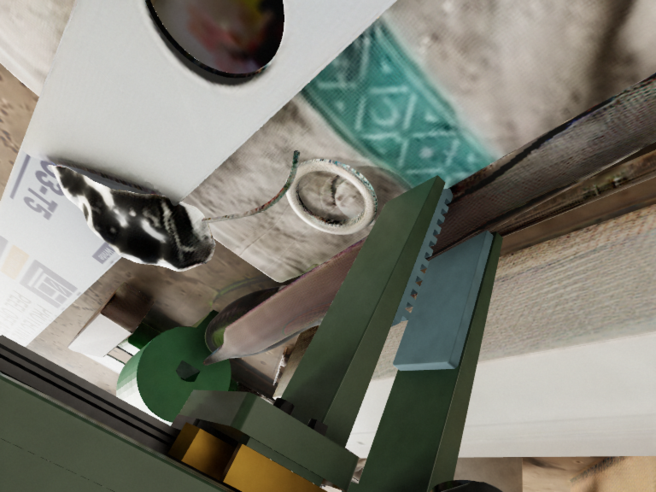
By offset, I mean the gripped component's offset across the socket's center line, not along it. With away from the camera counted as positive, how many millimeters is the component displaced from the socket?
4.7 mm
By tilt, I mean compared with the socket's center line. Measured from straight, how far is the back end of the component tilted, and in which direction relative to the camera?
2°, away from the camera
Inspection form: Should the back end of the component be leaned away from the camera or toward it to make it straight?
The back end should be leaned 2° toward the camera.
